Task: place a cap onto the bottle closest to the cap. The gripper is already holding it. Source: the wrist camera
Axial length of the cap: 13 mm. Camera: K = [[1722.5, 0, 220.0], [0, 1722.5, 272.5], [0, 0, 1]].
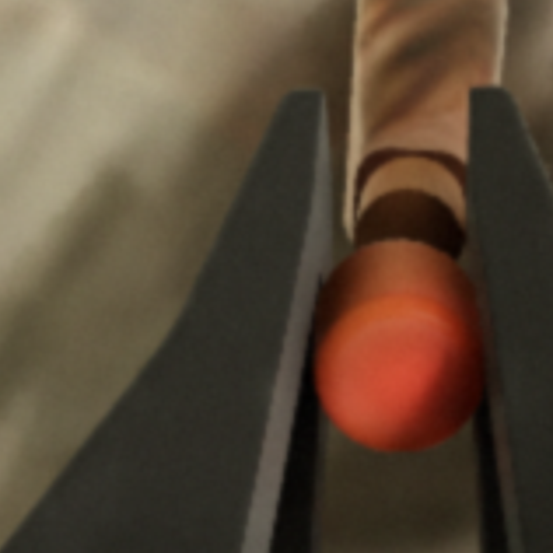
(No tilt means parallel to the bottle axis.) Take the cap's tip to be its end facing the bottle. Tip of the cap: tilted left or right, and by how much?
Left by 3°
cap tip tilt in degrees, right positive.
-3
